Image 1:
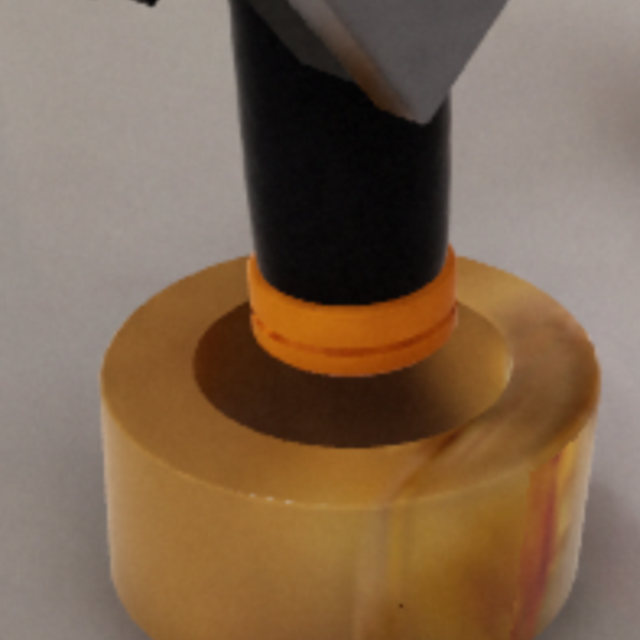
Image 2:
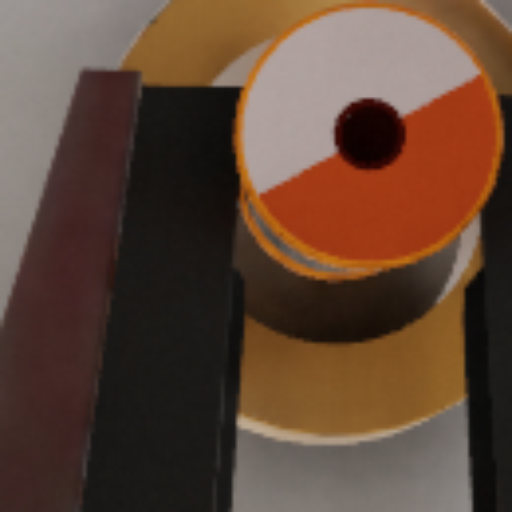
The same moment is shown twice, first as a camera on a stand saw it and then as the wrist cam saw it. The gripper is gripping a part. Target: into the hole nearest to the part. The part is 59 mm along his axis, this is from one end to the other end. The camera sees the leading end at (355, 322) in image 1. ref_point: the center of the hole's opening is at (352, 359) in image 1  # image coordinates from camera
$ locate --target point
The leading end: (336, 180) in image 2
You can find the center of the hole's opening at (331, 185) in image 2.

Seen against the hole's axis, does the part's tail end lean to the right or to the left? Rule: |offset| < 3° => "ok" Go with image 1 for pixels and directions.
left

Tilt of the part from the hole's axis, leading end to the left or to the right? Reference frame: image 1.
right

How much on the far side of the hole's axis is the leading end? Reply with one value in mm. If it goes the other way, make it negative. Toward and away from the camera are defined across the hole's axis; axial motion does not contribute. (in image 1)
-0.2

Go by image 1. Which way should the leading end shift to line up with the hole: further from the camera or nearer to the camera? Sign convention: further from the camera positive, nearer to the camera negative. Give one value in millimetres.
0.2
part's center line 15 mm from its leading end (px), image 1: (347, 162)
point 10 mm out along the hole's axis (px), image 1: (354, 255)
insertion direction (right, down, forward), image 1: [-0.04, 0.79, 0.61]
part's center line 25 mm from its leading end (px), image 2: (348, 164)
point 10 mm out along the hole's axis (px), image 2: (337, 171)
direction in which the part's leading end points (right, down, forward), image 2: [-0.04, 0.05, 1.00]
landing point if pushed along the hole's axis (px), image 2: (334, 186)
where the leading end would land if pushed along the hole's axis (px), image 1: (354, 360)
